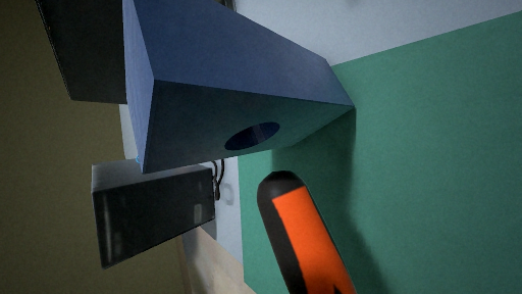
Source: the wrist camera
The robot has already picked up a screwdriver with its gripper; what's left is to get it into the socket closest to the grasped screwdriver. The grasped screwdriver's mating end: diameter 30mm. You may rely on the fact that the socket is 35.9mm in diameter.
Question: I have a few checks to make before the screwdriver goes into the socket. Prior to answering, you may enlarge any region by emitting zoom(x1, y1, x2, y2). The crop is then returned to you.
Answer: zoom(140, 14, 420, 294)
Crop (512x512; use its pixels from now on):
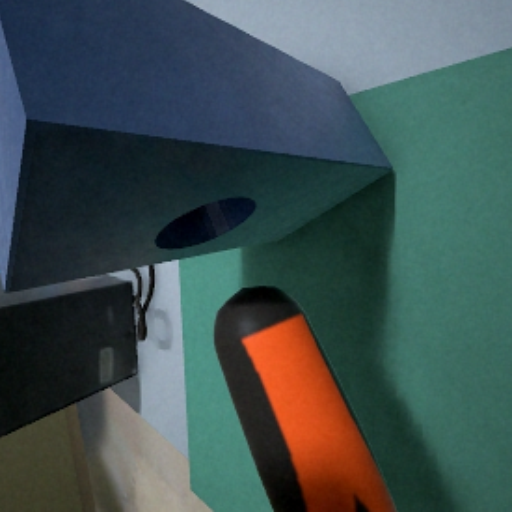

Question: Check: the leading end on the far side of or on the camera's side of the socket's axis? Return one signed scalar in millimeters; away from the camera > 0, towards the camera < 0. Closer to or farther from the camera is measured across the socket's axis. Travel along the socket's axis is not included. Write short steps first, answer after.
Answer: Leading end at [241, 288], socket at [206, 226]
Gap along the axis ≈ 23.5 mm
Pushed straight in, it lands at [214, 223]
Its miss has a component of 0.3 px away from the camera
Scale that way ≈ 0.94 px/mm
Offset = 0.3 / 0.94 = 0.3 mm
=> 0.3

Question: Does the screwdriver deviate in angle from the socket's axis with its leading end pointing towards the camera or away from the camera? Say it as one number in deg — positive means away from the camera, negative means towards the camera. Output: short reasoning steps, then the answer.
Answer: Leading end at [241, 288]
50 mm back along its center line: [315, 462]
If it were straight, that would be at [313, 457]
The difference has a component of 5.8 px towards the camera
At about 1.98 px/mm, that's 5.8 / 1.98 = 2.9 mm
Its rear end leans asin(2.9 / 50) = 3° that way, so its leading end points away from the camera
=> 3
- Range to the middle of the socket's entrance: 9.9 cm
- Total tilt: 3°
